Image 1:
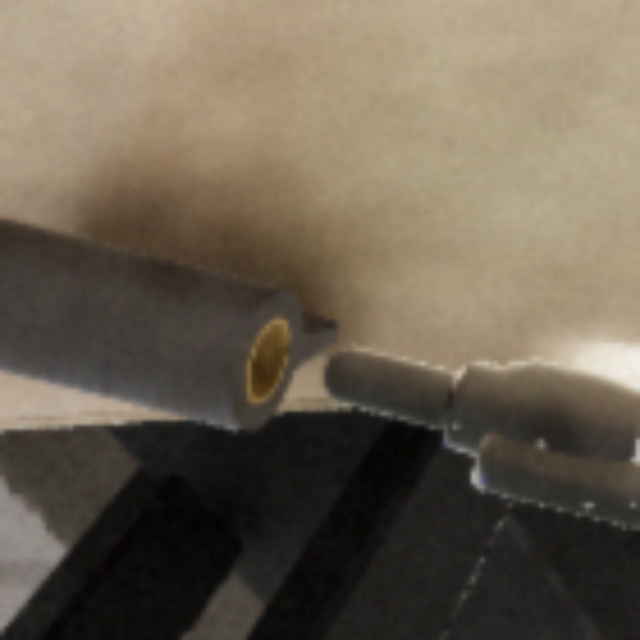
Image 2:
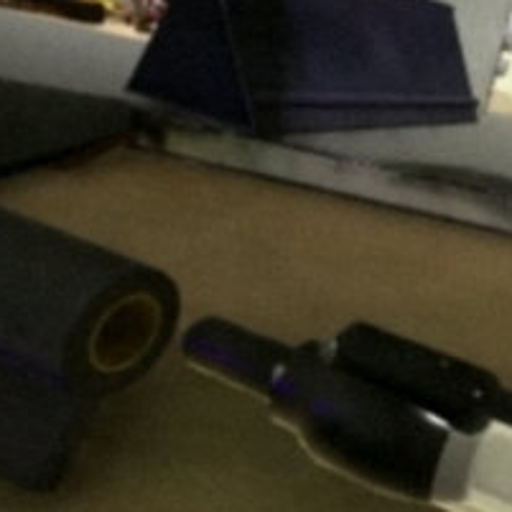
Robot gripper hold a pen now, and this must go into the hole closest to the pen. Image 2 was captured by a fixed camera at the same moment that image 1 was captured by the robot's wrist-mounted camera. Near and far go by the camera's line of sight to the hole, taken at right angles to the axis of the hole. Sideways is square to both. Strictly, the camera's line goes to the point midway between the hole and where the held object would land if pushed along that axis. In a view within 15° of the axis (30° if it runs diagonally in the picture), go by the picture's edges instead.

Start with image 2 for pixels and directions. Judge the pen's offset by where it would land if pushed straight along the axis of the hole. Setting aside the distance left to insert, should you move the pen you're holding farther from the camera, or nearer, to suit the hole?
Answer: Nearer
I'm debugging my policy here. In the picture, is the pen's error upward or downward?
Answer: Upward
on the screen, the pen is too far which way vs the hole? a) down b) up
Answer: b
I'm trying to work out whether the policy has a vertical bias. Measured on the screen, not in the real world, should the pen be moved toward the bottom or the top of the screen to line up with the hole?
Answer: Bottom
